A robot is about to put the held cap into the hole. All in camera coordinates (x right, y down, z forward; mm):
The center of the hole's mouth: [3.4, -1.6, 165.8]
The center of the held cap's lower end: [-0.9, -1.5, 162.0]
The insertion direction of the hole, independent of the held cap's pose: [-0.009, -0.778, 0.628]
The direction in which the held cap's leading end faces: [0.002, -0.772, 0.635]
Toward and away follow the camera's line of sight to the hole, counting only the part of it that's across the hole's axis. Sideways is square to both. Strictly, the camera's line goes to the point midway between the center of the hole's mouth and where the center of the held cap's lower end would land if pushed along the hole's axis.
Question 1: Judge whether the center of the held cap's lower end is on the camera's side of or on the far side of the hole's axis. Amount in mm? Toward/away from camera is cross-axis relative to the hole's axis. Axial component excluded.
Camera's side, 3 mm
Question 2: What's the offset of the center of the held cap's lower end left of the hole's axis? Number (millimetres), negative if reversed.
4
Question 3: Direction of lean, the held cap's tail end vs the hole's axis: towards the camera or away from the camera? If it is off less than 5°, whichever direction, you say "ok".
ok
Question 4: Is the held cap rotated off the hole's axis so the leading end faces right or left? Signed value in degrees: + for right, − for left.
1
